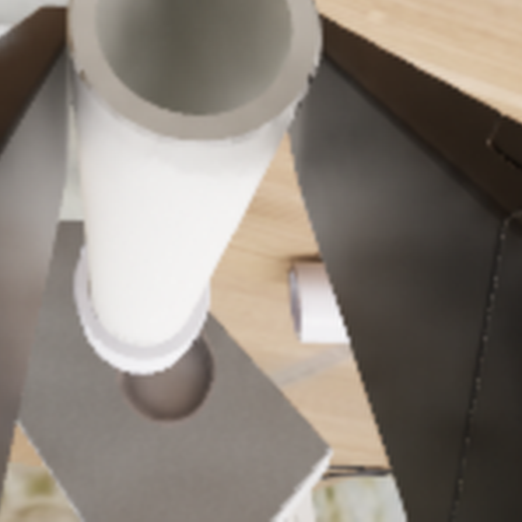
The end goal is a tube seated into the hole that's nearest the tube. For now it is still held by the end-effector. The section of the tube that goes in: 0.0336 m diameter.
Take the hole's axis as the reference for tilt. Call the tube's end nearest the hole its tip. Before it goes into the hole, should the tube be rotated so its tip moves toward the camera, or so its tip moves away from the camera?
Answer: It should be rotated so its tip moves toward the camera.
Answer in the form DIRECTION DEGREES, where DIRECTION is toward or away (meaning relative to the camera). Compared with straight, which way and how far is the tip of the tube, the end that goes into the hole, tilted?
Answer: away 12
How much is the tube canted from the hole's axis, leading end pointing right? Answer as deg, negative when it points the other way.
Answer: -3
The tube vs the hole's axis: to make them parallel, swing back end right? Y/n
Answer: no
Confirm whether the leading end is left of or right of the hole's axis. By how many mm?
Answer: left, 4.9 mm
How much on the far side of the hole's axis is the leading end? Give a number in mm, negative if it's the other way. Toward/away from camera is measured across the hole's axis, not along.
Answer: -11.5
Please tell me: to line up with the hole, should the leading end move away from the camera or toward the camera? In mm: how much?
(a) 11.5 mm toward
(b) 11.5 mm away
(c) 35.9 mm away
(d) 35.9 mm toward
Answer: b
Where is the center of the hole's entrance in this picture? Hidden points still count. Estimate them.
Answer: [165, 366]
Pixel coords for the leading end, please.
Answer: [139, 301]
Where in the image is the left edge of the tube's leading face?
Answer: [79, 311]
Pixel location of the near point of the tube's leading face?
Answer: [149, 372]
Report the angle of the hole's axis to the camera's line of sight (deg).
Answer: 16°
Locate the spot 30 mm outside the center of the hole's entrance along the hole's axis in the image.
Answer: [161, 338]
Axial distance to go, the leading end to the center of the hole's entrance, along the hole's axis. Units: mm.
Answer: Unclear from this far: probably 66 to 103 mm. A closer look would settle it.
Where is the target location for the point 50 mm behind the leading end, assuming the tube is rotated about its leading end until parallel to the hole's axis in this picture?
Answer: [125, 222]
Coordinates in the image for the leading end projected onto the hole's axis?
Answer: [150, 256]
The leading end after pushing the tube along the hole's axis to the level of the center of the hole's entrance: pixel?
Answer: [158, 405]
